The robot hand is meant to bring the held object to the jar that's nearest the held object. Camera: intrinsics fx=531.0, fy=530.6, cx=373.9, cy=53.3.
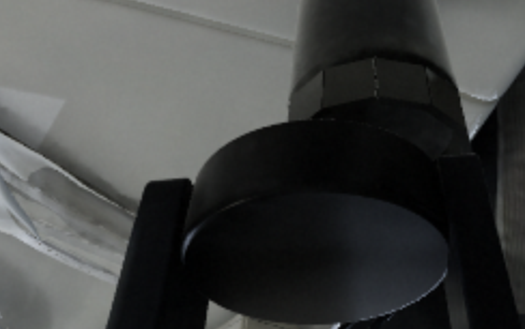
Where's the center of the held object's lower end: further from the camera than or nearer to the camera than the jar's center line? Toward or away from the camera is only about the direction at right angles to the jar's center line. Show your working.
Leading end at (321, 201), jar at (377, 167)
Gap along the axis ≈ 9.7 mm
Pushed straight on, it lands at (322, 159)
Its miss has a component of 8.6 px nearer to the camera
Scale that way ≈ 3.22 px/mm
Offset = 8.6 / 3.22 = 2.7 mm
=> Nearer
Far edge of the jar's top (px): (375, 223)
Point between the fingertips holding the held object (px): (321, 186)
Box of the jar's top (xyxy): [279, 96, 474, 223]
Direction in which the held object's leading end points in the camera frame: [-0.06, -0.65, 0.76]
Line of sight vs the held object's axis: 56 degrees
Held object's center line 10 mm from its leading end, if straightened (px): (319, 251)
